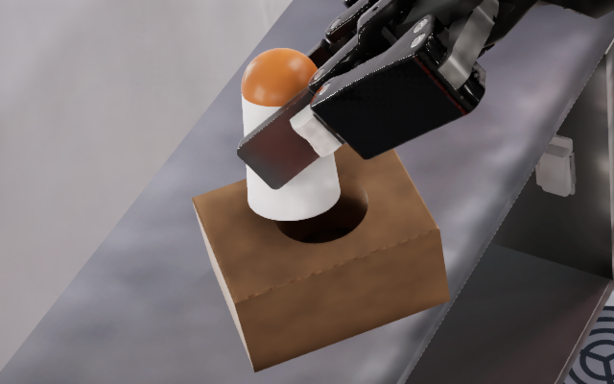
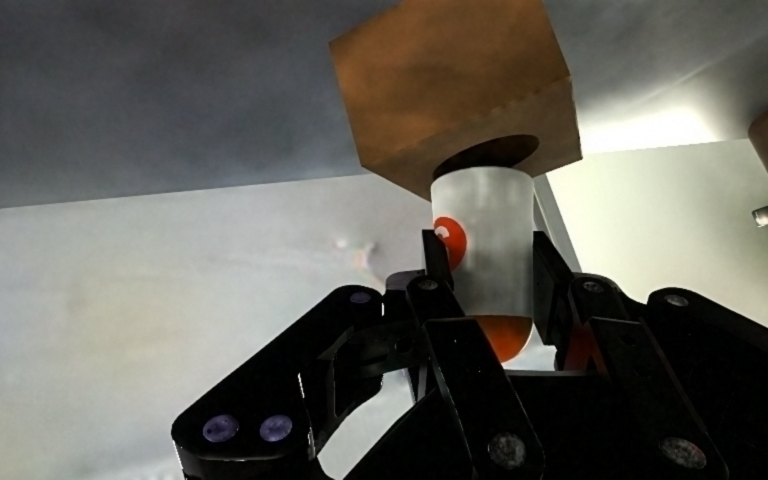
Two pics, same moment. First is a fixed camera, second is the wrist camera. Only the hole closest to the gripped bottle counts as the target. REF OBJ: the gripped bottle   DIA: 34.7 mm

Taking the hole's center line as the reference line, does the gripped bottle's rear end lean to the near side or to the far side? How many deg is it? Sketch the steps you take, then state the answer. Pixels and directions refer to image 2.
If it were straight, the gripped bottle would be seen about 75° from end-on
It's seen about 69° from end-on
Its rear end leans 75 - 69 = 6° to the near side, so its leading end points to the far side
So: 6 degrees to the near side
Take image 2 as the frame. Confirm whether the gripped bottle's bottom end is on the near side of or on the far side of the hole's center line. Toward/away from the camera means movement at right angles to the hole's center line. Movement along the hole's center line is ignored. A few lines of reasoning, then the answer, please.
Image 2: leading end at (481, 185), hole at (485, 161)
Image 1: leading end at (294, 197), hole at (320, 207)
Let g be the gap along the axis, d the offset away from image 2's camera, and s the offset to the right in image 2
s ≈ -3.7 mm
In image 2 it looks 7.3 mm out along the axis: 0.95 g + 0.3 d = 7.3
In image 1 it looks -8.8 mm across the axis (right is positive): -1.0 d + 0.03 s = -8.8
Solving: g = 4.9 mm, d = 8.7 mm
So: Far side
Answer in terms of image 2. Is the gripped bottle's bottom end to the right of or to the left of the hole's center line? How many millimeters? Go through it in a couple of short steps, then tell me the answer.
Leading end at (481, 185), hole at (485, 161)
Gap along the axis ≈ 4.9 mm
Pushed straight in, it lands at (476, 172)
Its miss has a component of 11.1 px left
Scale that way ≈ 3.03 px/mm
Offset = 11.1 / 3.03 = 3.7 mm
So: 3.7 mm left
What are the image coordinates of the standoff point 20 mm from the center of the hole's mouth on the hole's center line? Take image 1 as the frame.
(312, 170)
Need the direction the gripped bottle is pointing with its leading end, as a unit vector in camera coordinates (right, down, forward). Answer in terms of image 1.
[0.09, 0.86, 0.51]
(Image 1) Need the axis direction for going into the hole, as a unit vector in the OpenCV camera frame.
[0.16, 0.69, 0.71]
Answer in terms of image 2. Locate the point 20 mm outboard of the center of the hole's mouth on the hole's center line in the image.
(503, 218)
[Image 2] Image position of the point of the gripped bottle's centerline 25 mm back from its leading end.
(483, 255)
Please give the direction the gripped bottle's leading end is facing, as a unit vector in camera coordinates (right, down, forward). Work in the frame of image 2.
[0.01, -0.97, 0.25]
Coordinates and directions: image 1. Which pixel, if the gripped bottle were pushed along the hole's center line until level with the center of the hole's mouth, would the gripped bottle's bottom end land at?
(296, 206)
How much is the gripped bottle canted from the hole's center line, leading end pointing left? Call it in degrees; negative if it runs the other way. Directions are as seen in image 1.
6
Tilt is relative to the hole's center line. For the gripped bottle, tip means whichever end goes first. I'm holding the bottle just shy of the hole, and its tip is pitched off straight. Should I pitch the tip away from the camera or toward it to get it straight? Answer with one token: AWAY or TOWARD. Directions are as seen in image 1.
AWAY
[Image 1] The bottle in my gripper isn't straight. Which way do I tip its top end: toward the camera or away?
Toward the camera.
